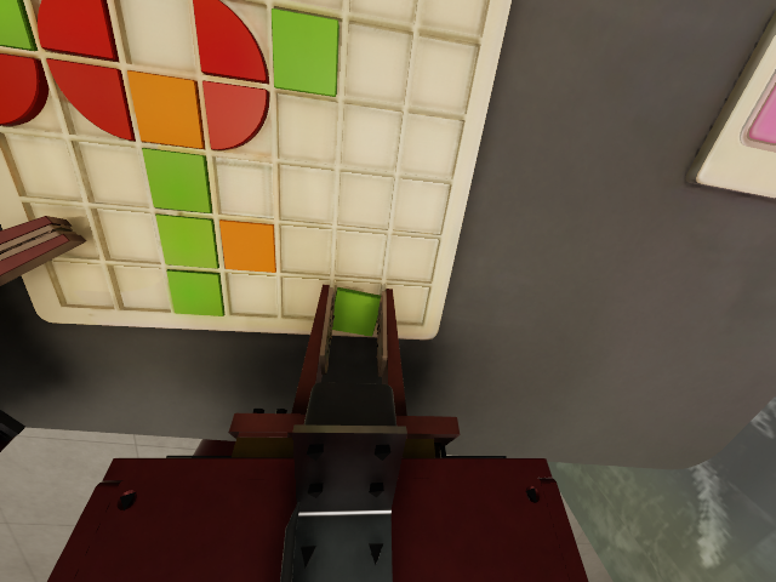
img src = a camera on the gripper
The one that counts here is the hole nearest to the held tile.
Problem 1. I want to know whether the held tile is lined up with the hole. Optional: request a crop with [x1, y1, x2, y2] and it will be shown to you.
[280, 240, 410, 370]
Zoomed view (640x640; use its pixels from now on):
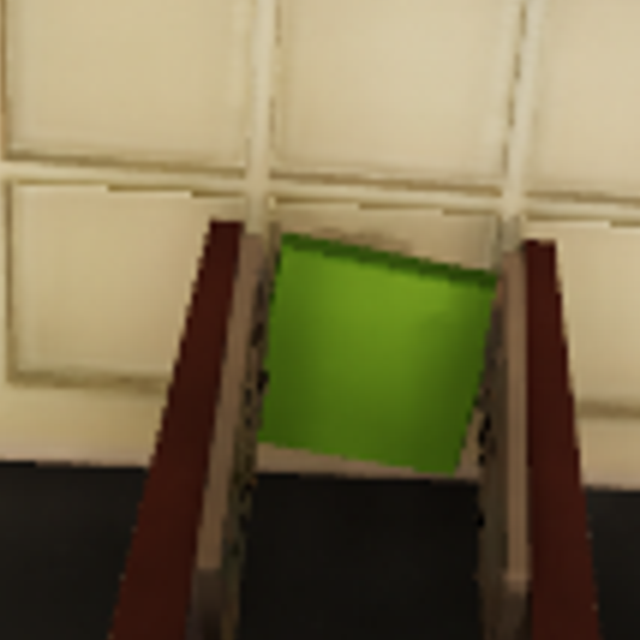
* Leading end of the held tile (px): (372, 349)
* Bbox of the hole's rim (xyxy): [254, 195, 501, 415]
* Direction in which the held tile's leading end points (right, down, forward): [-0.07, -0.43, 0.90]
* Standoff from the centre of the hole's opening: 0.7 mm
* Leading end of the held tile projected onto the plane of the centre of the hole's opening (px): (372, 346)
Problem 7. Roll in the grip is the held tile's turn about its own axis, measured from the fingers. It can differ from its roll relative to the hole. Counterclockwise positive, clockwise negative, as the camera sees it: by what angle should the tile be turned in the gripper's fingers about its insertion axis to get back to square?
8.2°
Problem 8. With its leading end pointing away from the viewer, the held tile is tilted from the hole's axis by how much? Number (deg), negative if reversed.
-1.1
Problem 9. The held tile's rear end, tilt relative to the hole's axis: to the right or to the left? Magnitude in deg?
Left, 0.2 degrees
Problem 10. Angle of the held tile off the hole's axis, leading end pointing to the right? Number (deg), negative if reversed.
0.2
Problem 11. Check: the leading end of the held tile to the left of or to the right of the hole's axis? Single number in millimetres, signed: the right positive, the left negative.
0.0
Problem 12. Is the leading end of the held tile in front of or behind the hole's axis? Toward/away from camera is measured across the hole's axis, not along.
Behind
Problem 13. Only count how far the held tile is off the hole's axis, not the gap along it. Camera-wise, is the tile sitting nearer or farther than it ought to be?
farther
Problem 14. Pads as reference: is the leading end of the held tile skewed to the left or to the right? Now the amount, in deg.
Unclear from this view: somewhere between 4.0 degrees left and 32.0 degrees right. A closer look or another angle would help.
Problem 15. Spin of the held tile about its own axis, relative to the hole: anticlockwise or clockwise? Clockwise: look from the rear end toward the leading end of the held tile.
Clockwise
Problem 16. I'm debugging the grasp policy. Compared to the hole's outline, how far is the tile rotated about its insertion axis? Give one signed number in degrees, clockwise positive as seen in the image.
7.0°
